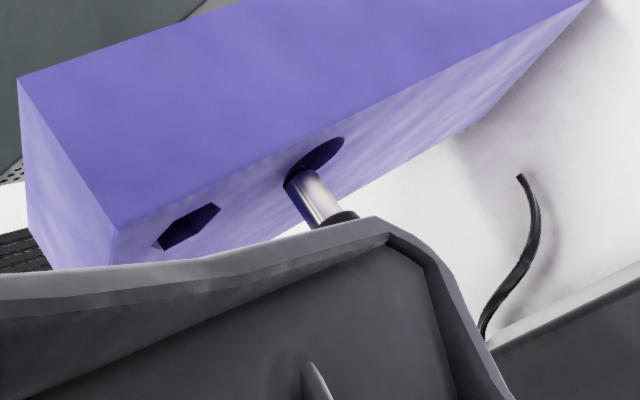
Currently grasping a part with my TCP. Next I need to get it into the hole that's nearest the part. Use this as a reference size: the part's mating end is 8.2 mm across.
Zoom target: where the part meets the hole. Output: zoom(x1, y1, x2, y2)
zoom(180, 80, 400, 300)
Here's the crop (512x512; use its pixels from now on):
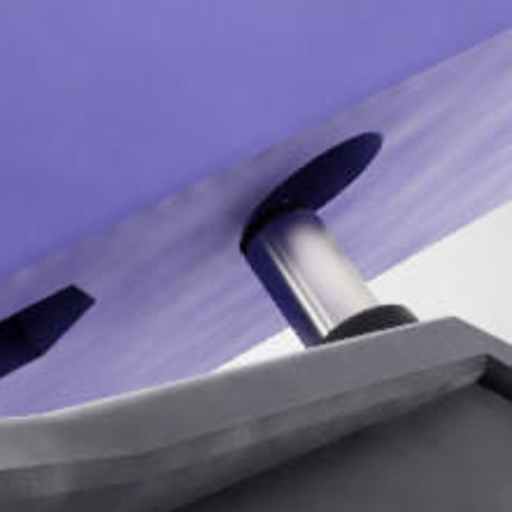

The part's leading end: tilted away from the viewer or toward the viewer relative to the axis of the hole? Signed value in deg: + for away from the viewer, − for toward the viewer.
+13

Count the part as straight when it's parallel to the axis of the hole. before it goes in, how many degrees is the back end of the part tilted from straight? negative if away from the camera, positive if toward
+13°

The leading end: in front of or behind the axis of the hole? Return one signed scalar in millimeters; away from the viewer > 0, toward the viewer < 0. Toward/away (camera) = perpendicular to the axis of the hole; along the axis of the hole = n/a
-4.5

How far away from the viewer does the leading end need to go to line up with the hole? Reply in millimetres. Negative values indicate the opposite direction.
+4.5
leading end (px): (272, 224)
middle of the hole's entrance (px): (312, 188)
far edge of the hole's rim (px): (323, 205)
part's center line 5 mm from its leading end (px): (312, 282)
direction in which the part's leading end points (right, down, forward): [-0.52, -0.75, 0.42]
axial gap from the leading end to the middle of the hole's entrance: 1.6 mm
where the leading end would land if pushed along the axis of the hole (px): (259, 206)
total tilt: 13 deg
